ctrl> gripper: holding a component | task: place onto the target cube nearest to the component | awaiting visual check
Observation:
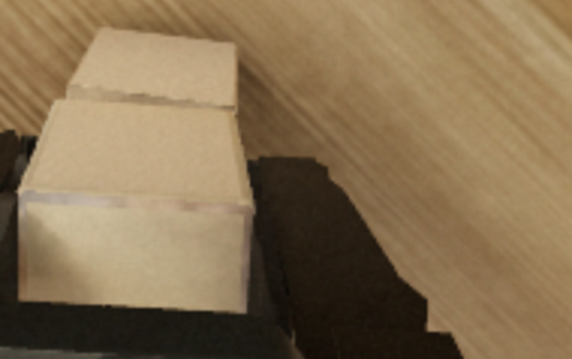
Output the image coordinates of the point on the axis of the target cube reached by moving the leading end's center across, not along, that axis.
(140, 185)
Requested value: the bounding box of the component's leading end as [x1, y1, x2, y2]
[47, 96, 240, 276]
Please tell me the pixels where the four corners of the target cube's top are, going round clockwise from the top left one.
(65, 83), (237, 106), (221, 252), (59, 226)
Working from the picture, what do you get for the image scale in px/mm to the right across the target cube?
5.6
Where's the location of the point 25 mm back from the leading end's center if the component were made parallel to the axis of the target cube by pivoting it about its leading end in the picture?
(115, 293)
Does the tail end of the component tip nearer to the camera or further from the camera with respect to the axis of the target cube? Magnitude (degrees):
nearer, 5°
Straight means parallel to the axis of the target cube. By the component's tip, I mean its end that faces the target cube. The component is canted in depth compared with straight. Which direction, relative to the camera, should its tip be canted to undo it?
Toward the camera
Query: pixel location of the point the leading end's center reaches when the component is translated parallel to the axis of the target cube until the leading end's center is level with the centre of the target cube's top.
(145, 170)
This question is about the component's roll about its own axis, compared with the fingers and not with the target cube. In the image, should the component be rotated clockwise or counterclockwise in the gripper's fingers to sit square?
counterclockwise
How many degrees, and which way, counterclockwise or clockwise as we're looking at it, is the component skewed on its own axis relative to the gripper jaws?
2 degrees clockwise
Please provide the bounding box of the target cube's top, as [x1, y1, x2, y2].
[59, 83, 237, 252]
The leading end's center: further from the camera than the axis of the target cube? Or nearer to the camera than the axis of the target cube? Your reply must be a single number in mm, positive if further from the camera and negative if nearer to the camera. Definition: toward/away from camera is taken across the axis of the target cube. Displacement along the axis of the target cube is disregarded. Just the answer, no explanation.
0.4
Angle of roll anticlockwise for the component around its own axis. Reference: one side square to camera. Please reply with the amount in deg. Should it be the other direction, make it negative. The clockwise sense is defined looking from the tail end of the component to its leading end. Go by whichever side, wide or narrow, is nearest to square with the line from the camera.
1
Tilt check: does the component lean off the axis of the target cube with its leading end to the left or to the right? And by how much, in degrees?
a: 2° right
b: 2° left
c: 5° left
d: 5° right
c
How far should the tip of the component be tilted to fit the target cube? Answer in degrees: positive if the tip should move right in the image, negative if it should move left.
+5°
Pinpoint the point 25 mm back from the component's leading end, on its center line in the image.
(134, 284)
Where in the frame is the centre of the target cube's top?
(144, 168)
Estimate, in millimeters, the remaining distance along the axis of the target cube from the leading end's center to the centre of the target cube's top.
5.4 mm
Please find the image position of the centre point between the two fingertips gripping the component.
(140, 202)
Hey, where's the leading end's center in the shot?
(141, 188)
